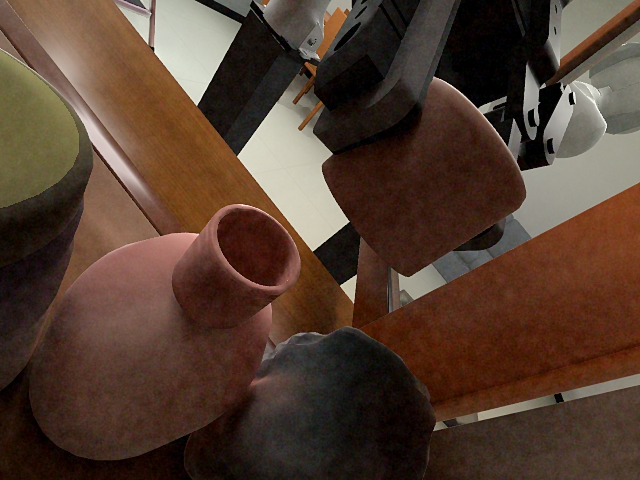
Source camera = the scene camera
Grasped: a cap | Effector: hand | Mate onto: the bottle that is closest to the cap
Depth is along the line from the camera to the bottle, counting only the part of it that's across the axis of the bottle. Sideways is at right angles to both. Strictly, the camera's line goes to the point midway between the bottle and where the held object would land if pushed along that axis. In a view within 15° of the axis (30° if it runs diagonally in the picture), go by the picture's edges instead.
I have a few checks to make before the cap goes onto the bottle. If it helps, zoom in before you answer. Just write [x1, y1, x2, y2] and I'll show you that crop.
[140, 0, 530, 390]
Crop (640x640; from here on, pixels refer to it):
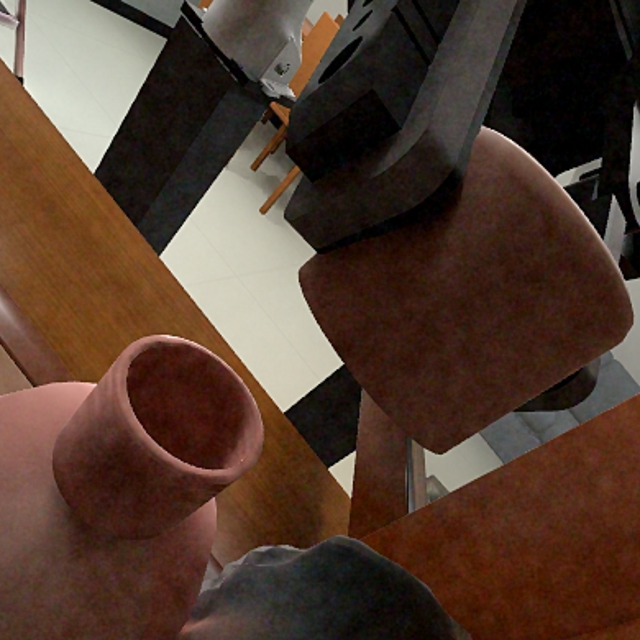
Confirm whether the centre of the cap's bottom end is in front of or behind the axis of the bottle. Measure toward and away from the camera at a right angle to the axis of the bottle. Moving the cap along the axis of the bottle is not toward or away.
Behind
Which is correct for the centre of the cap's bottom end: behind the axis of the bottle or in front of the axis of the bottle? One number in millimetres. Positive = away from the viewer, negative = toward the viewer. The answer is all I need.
+2.6
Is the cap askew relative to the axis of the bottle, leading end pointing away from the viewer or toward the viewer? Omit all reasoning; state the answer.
Toward
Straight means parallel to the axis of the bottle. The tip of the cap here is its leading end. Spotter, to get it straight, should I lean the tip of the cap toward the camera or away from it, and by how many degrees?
Away from the camera, 10°
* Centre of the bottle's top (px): [196, 403]
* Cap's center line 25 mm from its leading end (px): [531, 238]
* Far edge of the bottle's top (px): [237, 374]
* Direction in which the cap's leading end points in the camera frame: [-0.73, 0.57, 0.37]
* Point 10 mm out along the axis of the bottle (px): [230, 371]
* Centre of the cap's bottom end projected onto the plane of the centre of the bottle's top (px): [253, 452]
